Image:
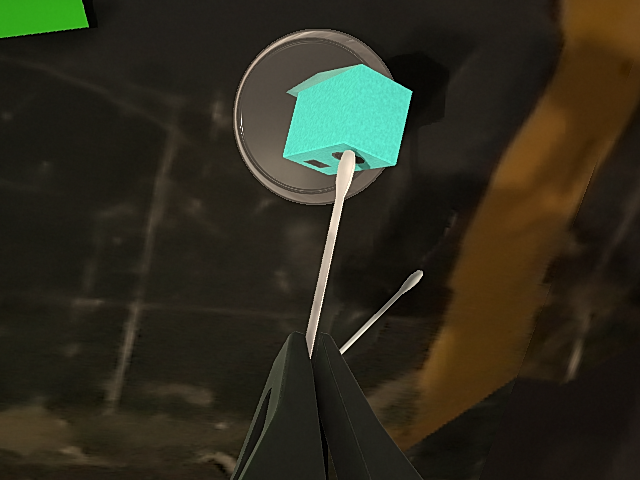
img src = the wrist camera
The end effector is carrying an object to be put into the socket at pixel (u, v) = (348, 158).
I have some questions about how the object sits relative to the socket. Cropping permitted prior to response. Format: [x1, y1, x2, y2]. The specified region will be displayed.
[300, 100, 450, 250]
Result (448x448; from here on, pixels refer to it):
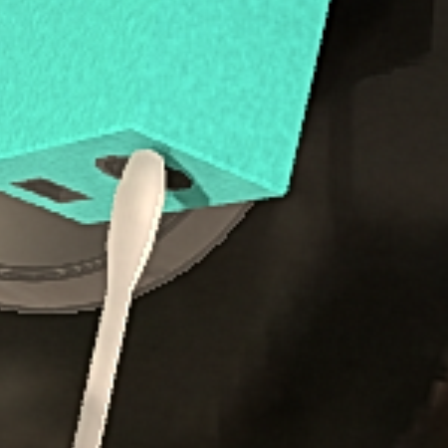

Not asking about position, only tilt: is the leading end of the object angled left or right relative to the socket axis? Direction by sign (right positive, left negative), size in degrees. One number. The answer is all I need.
-1.1

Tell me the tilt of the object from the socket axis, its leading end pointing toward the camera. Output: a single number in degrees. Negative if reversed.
-15.5

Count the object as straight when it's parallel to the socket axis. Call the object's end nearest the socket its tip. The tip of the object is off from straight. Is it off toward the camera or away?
away

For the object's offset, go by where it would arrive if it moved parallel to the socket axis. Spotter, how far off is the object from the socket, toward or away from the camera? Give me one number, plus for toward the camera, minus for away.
+9.5 mm

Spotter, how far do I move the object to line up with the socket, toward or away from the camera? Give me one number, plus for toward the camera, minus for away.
-9.5 mm

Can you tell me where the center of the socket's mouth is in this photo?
(143, 173)

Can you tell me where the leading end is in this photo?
(149, 149)

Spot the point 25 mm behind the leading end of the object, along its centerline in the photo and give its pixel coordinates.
(101, 377)

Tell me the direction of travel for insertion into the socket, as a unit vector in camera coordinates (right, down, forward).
[0.23, -0.97, 0.11]

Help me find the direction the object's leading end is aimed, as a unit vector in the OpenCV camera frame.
[0.20, -0.91, 0.37]

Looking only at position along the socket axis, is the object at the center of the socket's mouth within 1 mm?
yes

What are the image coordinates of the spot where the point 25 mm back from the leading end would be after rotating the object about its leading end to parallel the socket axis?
(92, 394)

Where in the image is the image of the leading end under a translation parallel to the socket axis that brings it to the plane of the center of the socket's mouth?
(150, 148)
